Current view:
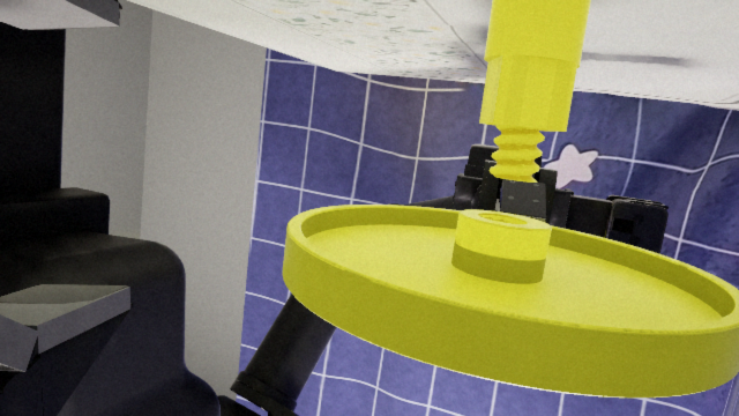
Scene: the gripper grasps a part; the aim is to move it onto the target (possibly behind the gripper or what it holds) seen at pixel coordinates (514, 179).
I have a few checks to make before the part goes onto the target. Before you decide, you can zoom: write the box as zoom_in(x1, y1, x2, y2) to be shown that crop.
zoom_in(430, 140, 600, 310)
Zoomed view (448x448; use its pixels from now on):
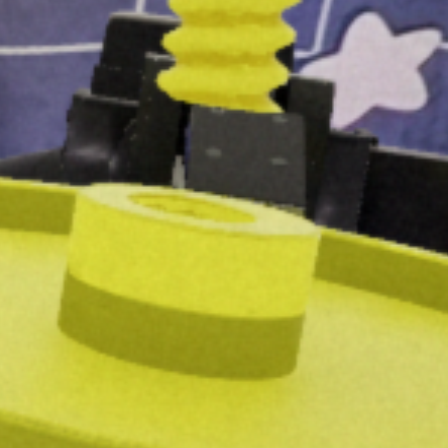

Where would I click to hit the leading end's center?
(197, 207)

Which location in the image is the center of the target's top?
(222, 103)

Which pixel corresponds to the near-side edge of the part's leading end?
(193, 225)

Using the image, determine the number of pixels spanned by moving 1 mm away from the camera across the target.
0.3

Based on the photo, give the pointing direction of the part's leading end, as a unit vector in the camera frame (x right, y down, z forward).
[0.13, -0.98, -0.16]

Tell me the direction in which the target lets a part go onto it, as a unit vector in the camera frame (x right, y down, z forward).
[0.12, -0.98, -0.15]

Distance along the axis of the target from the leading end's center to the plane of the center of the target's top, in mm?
18 mm

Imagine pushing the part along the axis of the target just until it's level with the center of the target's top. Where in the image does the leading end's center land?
(213, 105)

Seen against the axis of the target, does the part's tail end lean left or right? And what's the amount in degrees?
1 deg left

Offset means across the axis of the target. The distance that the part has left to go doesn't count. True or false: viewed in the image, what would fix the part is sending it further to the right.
True

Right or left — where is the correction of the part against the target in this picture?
Right

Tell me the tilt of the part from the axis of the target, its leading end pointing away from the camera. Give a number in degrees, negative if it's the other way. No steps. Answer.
0
